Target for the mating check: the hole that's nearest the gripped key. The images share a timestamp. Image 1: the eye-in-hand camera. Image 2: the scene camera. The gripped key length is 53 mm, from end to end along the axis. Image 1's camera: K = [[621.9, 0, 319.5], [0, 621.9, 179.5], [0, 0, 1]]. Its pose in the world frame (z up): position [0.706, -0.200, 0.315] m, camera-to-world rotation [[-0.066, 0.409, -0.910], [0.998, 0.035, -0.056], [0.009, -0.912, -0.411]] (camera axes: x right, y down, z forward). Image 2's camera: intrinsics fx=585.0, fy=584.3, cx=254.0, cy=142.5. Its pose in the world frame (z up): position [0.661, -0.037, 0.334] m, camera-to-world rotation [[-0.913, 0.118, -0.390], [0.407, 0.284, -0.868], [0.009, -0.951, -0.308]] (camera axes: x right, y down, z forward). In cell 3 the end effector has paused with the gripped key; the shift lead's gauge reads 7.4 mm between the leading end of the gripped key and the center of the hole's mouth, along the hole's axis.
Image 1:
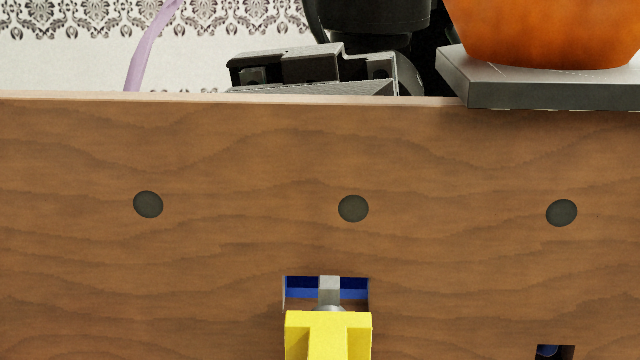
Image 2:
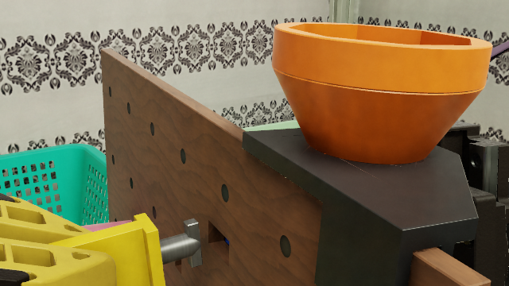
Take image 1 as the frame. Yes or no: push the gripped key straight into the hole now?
No. Swing the gripped key's tail end 6° to the near side, pivoting on its leading end. Shift the gripped key 1 mm left and 2 mm to the far side. Then push it straight in.
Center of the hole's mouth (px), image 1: (326, 295)
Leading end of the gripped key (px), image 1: (328, 307)
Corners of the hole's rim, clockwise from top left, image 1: (282, 276), (370, 278), (368, 314), (283, 312)
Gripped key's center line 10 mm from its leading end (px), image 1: (328, 344)
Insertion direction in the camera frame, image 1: [0.03, -0.39, 0.92]
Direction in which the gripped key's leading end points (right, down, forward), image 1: [0.02, -0.48, 0.88]
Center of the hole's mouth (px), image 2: (218, 242)
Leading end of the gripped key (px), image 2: (198, 241)
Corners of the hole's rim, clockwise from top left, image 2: (208, 220), (229, 241), (228, 266), (208, 243)
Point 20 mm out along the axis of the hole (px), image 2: (161, 253)
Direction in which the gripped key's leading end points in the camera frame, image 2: [0.89, -0.20, 0.40]
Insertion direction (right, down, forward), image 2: [0.90, -0.11, 0.43]
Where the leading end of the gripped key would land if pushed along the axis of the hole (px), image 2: (219, 237)
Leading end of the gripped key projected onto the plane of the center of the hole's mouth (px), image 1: (329, 286)
